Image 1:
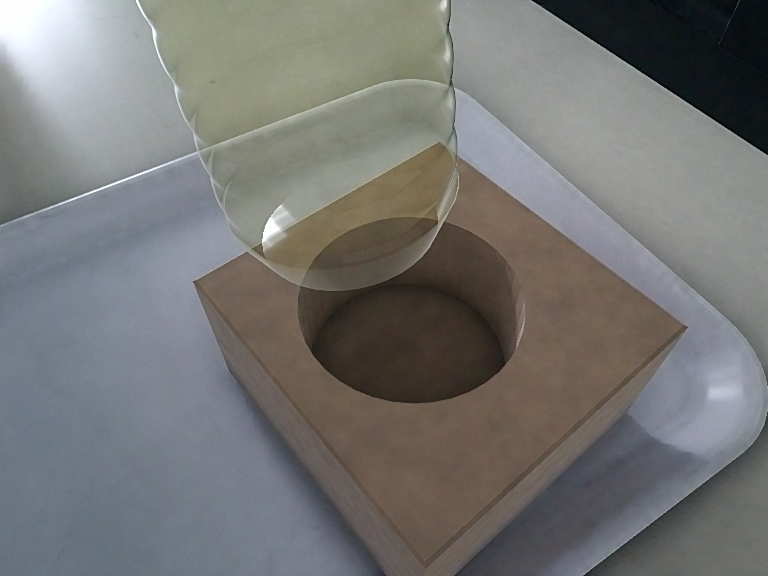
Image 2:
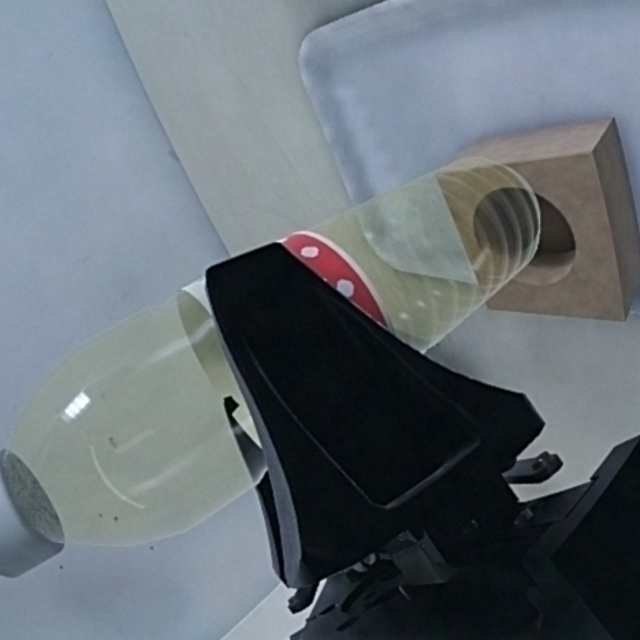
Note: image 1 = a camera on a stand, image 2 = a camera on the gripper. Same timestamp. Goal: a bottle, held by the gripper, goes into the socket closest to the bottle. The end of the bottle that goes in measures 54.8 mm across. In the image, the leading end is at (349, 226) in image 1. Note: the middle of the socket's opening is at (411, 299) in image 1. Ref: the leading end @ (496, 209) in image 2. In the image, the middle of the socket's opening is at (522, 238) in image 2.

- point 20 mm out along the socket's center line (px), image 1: (414, 246)
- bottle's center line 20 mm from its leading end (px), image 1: (334, 158)
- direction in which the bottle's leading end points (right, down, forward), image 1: [0.12, 0.68, 0.72]
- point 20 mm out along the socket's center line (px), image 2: (504, 261)
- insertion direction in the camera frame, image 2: [0.64, -0.57, 0.51]
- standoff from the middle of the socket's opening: 0.99 cm
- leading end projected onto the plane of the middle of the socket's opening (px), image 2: (505, 199)
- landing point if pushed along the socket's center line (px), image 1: (351, 251)
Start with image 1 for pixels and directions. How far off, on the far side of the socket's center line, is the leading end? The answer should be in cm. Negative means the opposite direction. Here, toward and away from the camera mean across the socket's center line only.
+1.55
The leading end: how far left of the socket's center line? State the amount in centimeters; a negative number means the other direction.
+1.51
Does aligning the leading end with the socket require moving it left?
no
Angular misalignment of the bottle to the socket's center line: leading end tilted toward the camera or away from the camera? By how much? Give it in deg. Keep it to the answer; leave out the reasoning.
toward, 6.8°
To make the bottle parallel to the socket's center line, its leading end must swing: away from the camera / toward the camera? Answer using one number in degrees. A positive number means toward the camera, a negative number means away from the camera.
-6.8
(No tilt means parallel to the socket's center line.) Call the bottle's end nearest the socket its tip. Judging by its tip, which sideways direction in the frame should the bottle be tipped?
Left
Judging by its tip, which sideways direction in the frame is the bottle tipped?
Right
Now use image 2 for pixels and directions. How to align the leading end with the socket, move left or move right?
right
